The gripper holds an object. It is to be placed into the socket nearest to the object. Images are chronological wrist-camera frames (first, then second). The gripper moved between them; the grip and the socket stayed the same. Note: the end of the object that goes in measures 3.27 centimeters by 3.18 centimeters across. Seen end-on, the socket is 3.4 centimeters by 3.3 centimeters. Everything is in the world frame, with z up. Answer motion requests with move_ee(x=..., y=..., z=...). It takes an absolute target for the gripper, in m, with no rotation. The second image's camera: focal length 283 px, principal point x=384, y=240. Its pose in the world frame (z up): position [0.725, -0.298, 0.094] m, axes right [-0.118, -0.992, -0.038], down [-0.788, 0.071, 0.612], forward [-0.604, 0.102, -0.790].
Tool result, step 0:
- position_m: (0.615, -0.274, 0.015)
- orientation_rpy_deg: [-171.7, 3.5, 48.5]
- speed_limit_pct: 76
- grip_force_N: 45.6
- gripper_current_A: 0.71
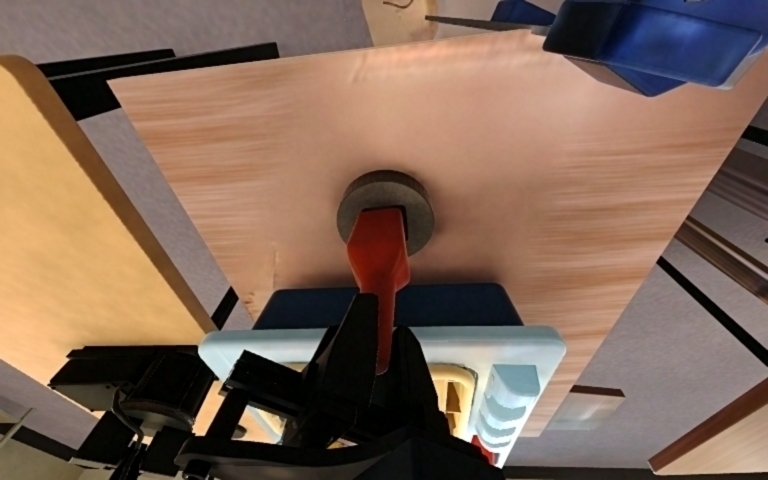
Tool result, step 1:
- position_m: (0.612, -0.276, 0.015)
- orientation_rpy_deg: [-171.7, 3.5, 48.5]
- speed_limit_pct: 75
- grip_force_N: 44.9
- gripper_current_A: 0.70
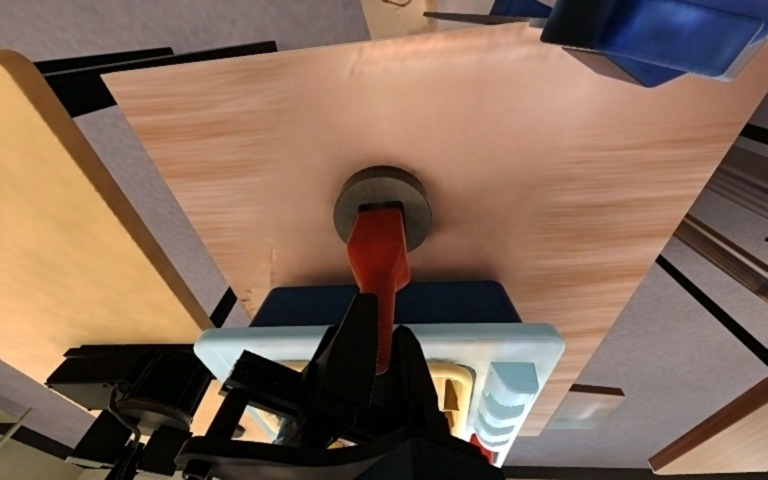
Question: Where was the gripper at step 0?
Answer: (0.615, -0.274, 0.015)

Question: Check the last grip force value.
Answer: 44.9 N

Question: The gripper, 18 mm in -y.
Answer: move_ee(x=0.612, y=-0.294, z=0.015)
